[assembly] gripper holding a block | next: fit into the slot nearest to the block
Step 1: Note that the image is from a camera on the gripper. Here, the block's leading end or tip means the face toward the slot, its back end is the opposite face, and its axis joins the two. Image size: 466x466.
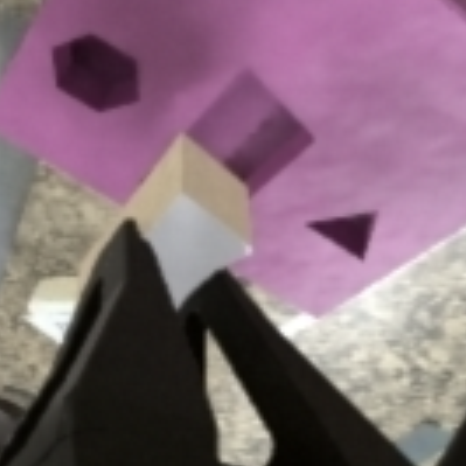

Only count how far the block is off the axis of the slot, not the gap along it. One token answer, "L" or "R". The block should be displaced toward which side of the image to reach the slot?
R
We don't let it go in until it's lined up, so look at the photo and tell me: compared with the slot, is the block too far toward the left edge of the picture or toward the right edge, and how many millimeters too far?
Toward the left edge, 9 mm
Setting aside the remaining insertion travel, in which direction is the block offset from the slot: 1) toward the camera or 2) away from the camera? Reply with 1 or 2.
2
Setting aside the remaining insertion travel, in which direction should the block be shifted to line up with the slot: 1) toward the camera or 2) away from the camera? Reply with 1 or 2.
1
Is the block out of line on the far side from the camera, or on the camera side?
On the far side from the camera, 3 mm.
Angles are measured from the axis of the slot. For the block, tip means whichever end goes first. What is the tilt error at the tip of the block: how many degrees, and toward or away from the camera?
6.8° away from the camera
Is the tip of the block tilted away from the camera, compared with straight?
Yes
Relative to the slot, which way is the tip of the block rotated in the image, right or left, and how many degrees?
Left, 13.5 degrees
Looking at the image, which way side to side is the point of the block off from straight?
Left
